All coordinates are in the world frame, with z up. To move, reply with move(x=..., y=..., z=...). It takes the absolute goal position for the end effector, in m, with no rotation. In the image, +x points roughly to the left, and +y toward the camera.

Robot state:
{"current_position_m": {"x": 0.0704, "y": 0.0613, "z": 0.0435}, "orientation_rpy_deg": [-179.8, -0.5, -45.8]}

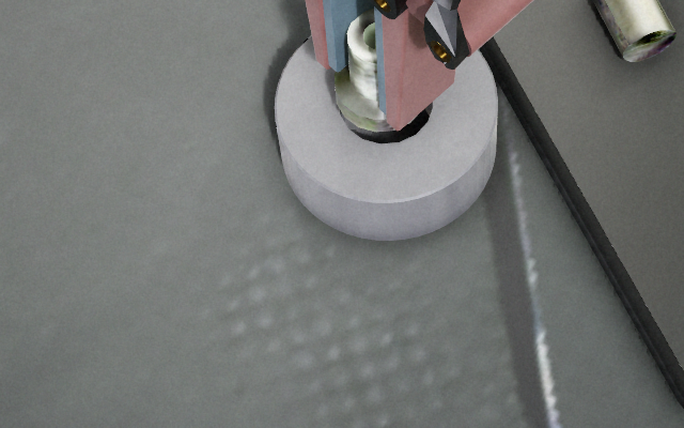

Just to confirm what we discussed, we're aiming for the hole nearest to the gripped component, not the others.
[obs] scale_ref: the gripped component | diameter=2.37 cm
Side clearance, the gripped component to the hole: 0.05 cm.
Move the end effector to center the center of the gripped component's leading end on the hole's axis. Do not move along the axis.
move(x=0.0694, y=0.0594, z=0.0435)

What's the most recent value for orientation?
[-179.8, -0.5, -45.8]
